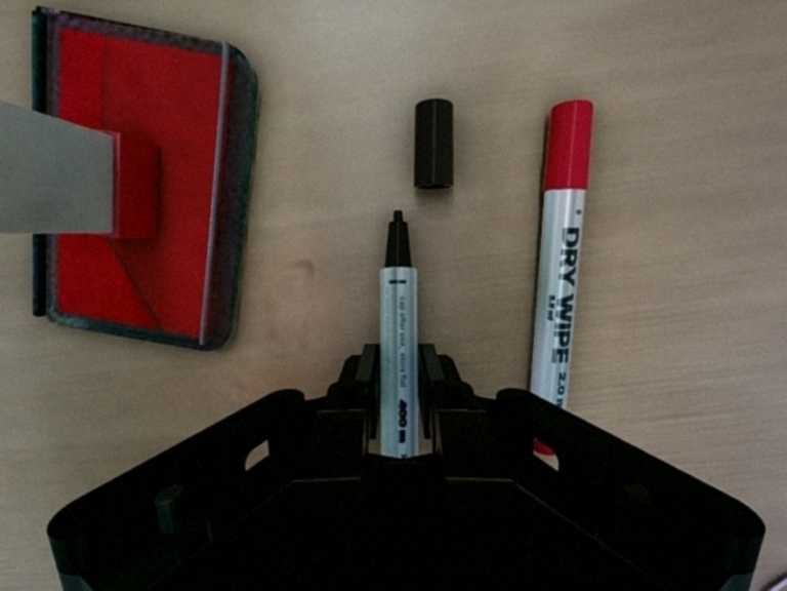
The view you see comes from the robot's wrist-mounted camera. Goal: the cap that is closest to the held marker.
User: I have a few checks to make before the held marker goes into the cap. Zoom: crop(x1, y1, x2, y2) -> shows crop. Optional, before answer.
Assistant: crop(330, 150, 480, 300)
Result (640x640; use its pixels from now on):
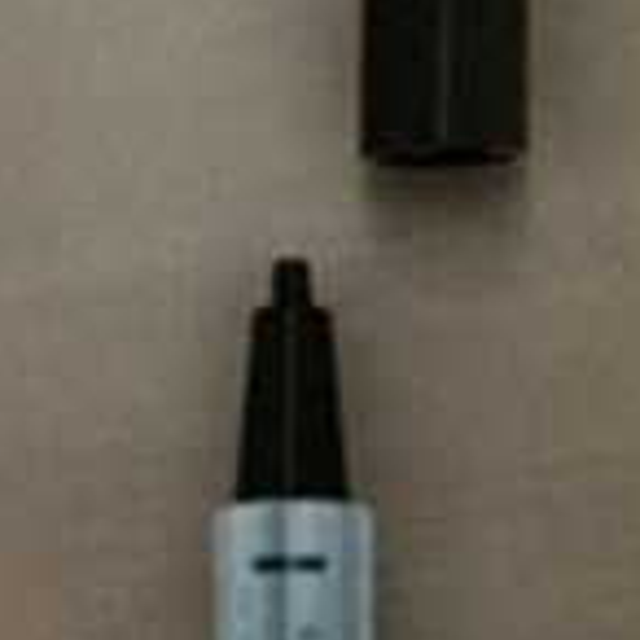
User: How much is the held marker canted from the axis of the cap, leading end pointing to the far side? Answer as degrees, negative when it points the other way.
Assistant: 13
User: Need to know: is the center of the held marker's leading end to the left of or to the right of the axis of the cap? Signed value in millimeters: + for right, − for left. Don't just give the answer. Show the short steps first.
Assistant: Leading end at (291, 262), cap at (443, 159)
Gap along the axis ≈ 9.3 mm
Pushed straight in, it lands at (290, 165)
Its miss has a component of 153.7 px left
Scale that way ≈ 10.27 px/mm
Offset = 153.7 / 10.27 = 15.0 mm
Answer: -15.0
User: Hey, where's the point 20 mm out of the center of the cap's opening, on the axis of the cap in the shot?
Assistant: (442, 368)
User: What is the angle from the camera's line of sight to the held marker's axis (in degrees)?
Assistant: 74
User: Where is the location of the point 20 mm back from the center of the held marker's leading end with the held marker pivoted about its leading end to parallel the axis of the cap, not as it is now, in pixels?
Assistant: (293, 463)
